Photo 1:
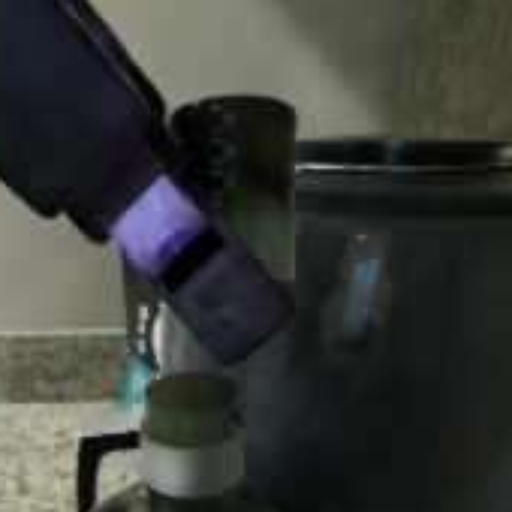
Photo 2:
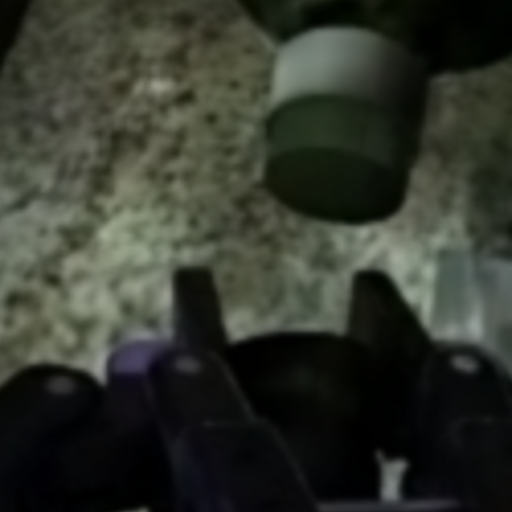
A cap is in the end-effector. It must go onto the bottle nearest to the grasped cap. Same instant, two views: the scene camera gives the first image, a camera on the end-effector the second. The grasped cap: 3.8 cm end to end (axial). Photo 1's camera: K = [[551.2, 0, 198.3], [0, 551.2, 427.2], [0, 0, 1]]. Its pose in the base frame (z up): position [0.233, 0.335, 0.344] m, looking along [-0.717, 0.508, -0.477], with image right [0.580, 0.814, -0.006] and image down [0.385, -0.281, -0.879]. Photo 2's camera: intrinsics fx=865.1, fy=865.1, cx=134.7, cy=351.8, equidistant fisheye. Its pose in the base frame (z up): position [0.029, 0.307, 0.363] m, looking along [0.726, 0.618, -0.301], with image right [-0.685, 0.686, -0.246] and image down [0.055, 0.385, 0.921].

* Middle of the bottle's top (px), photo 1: (191, 390)
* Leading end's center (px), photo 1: (233, 281)
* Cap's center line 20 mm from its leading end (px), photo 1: (233, 196)
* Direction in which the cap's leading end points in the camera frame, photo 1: [0.02, 0.97, 0.24]
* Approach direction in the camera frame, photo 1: [0.01, 0.88, 0.48]
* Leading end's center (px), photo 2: (289, 363)
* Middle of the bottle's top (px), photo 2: (334, 188)
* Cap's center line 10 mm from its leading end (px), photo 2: (292, 415)
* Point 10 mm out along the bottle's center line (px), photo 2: (326, 235)
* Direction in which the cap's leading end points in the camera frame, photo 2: [0.00, -0.93, 0.37]
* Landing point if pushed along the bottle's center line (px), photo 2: (318, 215)
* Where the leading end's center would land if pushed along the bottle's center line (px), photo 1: (230, 393)
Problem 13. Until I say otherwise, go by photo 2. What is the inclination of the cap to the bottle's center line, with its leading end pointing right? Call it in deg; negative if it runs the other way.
-14
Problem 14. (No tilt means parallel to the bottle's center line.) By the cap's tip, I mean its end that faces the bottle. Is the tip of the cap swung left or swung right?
It's swung left.
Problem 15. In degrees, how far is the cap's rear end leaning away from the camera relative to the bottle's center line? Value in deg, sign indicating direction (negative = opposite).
-2
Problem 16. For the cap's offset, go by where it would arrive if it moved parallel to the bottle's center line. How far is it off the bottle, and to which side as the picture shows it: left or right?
2.1 mm to the left
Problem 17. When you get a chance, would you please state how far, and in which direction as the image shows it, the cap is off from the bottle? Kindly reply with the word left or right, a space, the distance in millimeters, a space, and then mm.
left 2.1 mm
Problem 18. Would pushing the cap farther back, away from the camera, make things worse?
Yes
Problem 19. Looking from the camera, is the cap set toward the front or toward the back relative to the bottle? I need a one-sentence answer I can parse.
It is set toward the back.
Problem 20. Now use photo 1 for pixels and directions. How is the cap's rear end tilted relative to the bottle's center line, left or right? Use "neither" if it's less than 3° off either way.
neither
